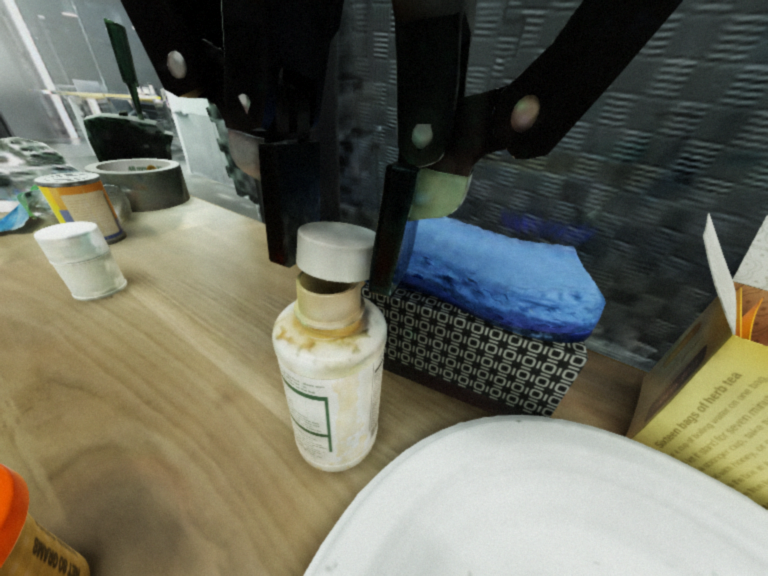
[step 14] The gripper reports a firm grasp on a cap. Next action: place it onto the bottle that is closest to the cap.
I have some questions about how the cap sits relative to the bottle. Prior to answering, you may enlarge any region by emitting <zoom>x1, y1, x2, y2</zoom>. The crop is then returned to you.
<zoom>250, 190, 410, 350</zoom>
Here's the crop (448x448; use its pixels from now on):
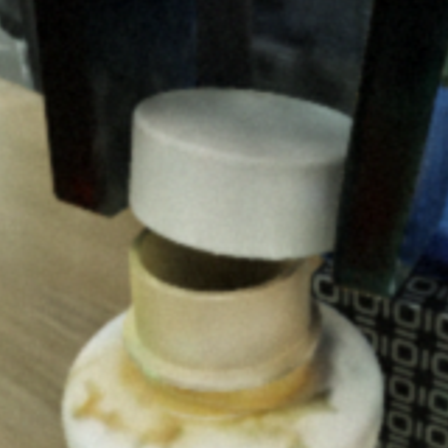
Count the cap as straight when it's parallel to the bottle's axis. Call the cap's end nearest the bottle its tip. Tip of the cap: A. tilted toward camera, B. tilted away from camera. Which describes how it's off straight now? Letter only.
A
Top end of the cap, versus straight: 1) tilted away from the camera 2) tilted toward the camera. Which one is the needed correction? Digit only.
2
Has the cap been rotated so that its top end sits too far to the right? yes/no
yes
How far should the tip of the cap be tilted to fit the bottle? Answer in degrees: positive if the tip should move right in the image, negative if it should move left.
+6.6°
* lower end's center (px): (249, 209)
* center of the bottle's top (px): (220, 246)
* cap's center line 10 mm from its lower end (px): (256, 129)
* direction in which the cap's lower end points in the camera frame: [-0.16, 0.89, 0.44]
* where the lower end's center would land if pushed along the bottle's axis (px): (250, 240)
